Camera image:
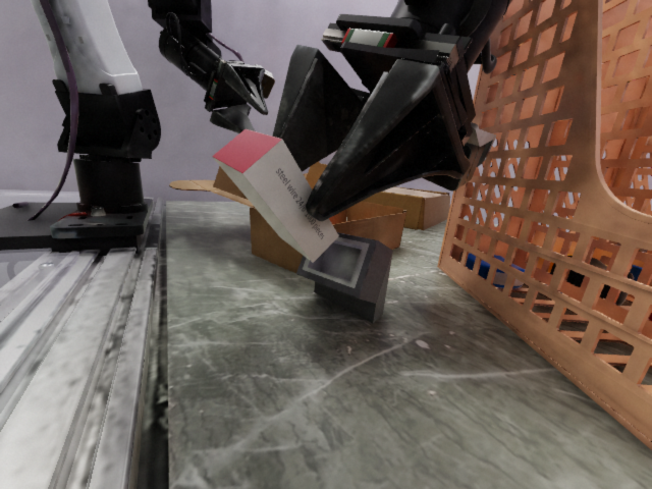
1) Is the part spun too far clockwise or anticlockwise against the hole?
clockwise
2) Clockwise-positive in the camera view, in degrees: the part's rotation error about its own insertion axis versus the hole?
14°
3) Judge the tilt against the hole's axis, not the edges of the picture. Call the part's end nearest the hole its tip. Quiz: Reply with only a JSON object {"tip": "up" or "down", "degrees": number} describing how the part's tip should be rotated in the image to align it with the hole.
{"tip": "up", "degrees": 21}
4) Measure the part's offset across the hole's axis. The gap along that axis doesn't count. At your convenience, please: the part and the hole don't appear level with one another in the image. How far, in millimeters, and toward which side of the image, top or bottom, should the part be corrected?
Toward the bottom, 5 mm
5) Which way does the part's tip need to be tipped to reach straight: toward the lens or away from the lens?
Toward the lens, by 2°.
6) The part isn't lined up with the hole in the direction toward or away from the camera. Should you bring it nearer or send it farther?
Nearer
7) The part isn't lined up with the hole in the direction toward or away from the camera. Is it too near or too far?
Too far
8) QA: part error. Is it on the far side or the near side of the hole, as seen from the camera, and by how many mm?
Far side, 9 mm
